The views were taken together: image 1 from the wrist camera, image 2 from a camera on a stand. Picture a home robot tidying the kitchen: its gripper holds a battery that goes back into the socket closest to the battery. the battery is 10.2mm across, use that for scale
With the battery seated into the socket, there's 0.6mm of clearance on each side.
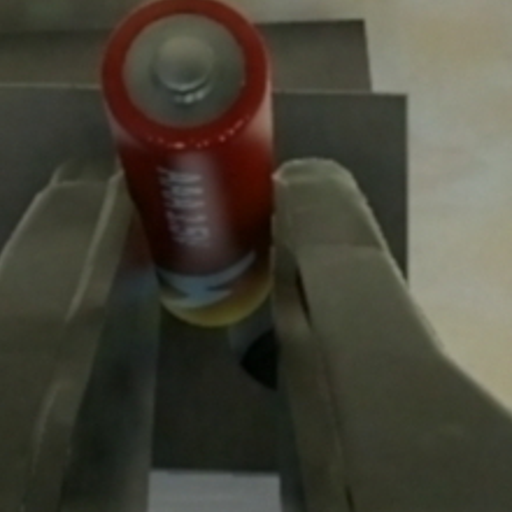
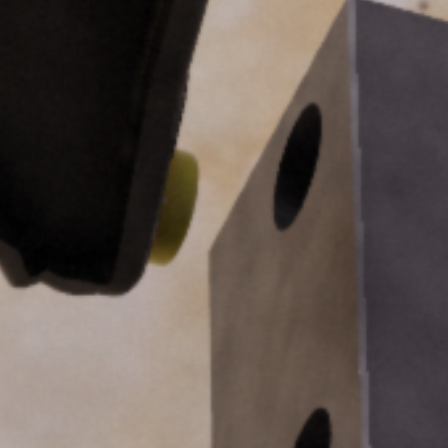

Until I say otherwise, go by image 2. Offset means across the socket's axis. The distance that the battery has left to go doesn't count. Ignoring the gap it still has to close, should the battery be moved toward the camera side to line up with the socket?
No
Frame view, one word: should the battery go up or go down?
up
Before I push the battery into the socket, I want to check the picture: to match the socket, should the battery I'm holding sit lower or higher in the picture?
higher
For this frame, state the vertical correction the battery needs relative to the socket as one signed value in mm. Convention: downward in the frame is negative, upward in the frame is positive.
+6.3 mm
